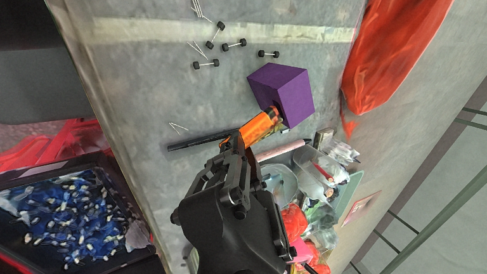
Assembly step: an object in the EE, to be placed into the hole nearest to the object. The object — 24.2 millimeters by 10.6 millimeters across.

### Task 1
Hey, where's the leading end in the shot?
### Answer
[278, 112]

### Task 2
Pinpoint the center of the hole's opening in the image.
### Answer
[278, 110]

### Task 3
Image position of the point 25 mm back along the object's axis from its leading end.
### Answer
[261, 124]

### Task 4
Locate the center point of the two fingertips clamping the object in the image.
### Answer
[241, 137]

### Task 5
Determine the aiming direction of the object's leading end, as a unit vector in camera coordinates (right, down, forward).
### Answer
[0.80, -0.60, 0.04]

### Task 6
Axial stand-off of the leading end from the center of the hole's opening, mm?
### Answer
2.5 mm

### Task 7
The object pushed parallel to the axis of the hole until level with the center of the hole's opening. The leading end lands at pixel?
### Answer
[279, 111]

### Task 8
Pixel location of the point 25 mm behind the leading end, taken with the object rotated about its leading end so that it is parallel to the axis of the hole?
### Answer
[261, 124]

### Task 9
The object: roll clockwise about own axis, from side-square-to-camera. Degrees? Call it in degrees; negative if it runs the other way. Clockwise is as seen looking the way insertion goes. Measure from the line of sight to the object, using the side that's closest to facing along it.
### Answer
20

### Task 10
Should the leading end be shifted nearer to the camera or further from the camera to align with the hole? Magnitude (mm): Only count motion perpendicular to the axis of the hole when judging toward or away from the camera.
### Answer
Can't tell exactly from this view: probably between 11.0 mm nearer and 4.0 mm further. I'd look again from closer, or from another side.

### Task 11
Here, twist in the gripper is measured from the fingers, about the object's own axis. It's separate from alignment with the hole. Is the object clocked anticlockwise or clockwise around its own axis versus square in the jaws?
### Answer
anticlockwise

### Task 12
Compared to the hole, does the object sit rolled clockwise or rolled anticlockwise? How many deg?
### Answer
18° anticlockwise
